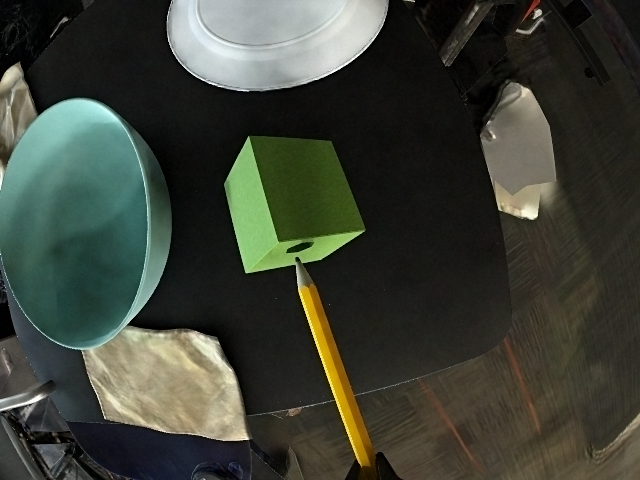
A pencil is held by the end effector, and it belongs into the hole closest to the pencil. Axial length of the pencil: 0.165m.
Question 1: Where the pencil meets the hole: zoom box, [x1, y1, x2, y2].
[240, 220, 340, 320]
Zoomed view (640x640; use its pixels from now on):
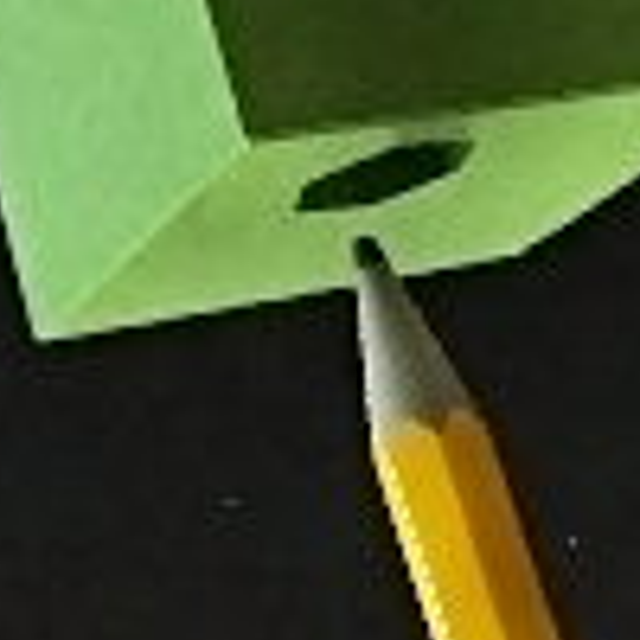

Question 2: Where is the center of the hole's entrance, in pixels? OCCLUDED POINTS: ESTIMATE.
(384, 177)

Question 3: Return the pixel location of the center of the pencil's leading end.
(362, 237)

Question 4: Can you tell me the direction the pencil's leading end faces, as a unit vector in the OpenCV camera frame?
[-0.32, -0.89, 0.34]

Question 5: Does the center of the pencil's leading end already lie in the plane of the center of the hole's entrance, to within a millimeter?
no

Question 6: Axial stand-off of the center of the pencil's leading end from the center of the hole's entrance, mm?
4.2 mm

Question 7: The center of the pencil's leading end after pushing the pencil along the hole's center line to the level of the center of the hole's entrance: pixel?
(344, 180)

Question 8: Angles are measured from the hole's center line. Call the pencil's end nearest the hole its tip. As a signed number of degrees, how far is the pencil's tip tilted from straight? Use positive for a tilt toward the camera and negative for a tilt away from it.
-5.5°

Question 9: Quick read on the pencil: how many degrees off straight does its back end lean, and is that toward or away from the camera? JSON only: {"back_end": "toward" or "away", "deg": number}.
{"back_end": "toward", "deg": 5.5}

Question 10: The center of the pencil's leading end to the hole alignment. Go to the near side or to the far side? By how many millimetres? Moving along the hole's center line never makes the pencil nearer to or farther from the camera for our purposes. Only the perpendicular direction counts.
2.5 mm to the far side

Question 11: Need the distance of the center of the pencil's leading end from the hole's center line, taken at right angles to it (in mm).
3.6
